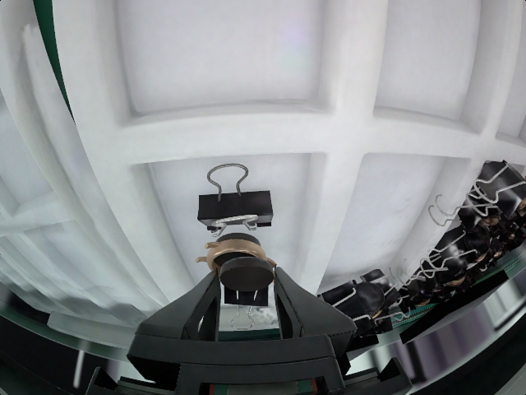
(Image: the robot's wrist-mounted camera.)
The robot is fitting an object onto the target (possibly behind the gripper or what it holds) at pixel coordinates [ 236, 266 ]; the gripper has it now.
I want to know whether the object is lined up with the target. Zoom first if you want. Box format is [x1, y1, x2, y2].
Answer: [180, 200, 300, 320]
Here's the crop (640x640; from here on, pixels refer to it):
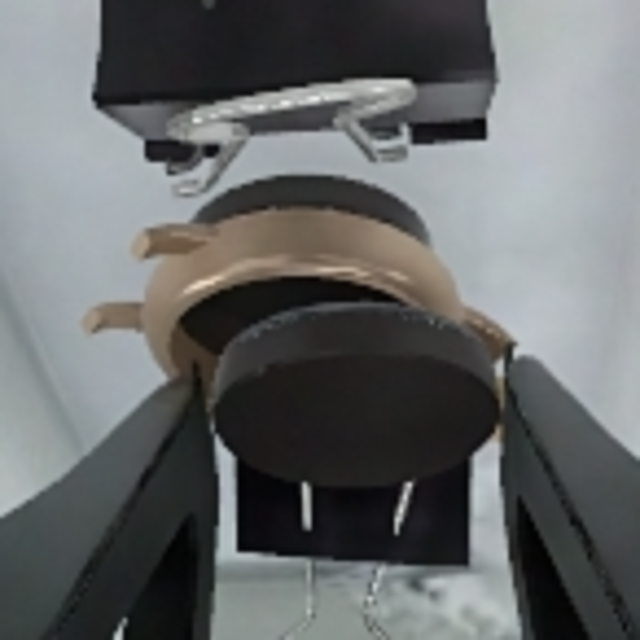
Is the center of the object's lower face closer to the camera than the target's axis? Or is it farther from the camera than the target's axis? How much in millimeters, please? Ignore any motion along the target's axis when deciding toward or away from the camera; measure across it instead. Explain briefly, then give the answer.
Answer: Leading end at (355, 378), target at (301, 354)
Gap along the axis ≈ 6.9 mm
Pushed straight on, it lands at (353, 331)
Its miss has a component of 21.7 px closer to the camera
Scale that way ≈ 4.26 px/mm
Offset = 21.7 / 4.26 = 5.1 mm
Answer: Closer, 5.1 mm
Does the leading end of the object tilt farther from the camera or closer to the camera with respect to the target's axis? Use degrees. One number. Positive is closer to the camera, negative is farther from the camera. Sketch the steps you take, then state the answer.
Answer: If it were straight, the object would be seen about 58° from end-on
It's seen about 59° from end-on
Its tail end leans 59 - 58 = 1° farther from the camera, so its leading end points closer to the camera
Answer: 1
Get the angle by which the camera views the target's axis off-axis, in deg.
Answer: 57°
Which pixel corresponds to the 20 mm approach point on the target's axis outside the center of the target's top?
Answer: (303, 492)
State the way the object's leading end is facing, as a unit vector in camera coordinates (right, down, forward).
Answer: [-0.07, -0.65, 0.76]
